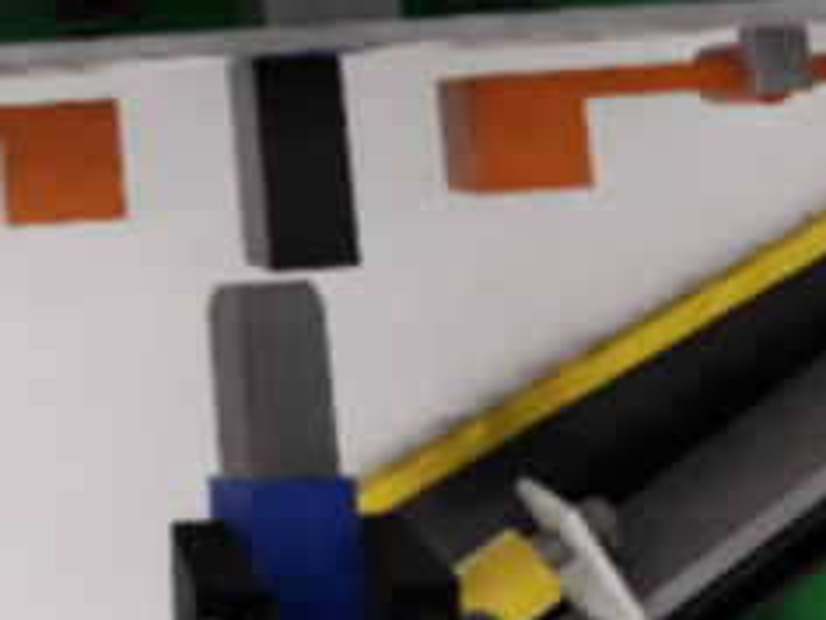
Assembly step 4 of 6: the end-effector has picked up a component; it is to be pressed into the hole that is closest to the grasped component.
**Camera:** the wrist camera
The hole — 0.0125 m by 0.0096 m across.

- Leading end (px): (262, 281)
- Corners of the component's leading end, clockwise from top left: (209, 284), (235, 282), (317, 279), (288, 281)
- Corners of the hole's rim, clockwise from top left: (259, 56), (280, 52), (385, 46), (359, 50)
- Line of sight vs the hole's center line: 88°
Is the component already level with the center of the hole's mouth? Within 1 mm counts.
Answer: No
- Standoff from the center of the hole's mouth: 28.2 mm
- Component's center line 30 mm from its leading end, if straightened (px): (283, 531)
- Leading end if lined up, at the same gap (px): (341, 279)
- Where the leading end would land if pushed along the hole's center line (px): (244, 56)
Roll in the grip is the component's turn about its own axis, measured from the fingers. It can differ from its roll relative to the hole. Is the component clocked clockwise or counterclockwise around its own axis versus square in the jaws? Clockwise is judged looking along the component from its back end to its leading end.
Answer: Clockwise
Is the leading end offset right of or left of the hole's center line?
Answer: Left
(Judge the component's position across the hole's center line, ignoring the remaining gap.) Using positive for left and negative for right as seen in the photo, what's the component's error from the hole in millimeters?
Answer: +9.6 mm
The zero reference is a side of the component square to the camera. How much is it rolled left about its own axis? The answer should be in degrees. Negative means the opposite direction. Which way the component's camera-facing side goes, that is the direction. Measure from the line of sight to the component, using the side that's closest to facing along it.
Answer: -25
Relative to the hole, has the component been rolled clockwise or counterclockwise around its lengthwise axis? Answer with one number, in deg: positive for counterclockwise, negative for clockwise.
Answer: -11
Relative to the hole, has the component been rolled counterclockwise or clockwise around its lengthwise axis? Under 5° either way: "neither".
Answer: Clockwise
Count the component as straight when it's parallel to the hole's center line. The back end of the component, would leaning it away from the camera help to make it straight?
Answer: Yes
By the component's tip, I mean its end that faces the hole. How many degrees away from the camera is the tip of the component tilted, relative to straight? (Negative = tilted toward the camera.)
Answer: 6°
